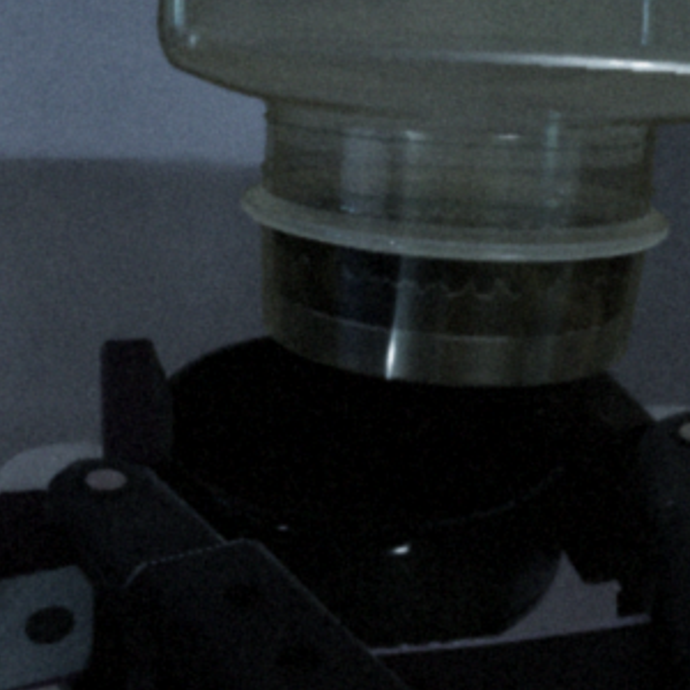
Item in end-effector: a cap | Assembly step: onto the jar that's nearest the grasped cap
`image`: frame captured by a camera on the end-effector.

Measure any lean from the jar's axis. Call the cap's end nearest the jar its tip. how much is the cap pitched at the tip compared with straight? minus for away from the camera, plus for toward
+9°
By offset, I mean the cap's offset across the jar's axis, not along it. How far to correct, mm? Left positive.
-9 mm
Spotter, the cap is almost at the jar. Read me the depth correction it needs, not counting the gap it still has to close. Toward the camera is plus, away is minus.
-11 mm
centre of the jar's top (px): (445, 331)
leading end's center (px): (364, 413)
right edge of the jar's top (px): (626, 341)
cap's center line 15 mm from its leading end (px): (355, 514)
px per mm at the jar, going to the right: 7.5
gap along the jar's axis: 9 mm
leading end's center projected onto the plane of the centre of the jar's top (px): (370, 348)
